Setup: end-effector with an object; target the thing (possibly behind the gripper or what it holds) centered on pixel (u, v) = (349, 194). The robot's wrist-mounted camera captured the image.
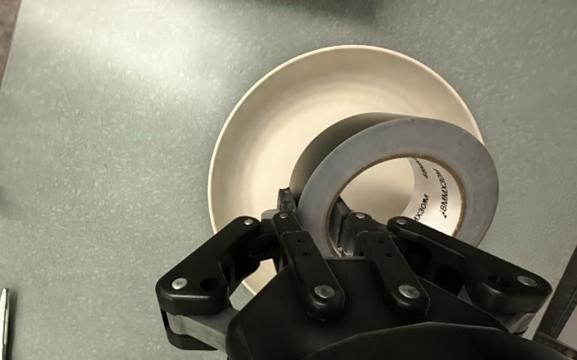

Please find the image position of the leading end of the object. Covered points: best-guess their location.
[363, 192]
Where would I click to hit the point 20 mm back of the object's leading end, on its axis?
[373, 202]
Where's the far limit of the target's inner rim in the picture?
[482, 206]
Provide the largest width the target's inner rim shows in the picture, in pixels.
280
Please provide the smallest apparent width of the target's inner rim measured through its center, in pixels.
269
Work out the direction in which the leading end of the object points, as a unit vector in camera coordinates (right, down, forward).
[0.00, -0.41, 0.91]
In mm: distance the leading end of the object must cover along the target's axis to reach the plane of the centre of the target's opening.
28 mm
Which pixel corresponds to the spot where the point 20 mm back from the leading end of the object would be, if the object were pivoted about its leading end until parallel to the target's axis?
[375, 193]
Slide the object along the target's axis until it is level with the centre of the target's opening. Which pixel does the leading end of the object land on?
[350, 191]
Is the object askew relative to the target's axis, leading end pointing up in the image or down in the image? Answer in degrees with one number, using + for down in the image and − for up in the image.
-18
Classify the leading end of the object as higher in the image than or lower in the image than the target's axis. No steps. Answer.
higher
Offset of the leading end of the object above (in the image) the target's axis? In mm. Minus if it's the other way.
3
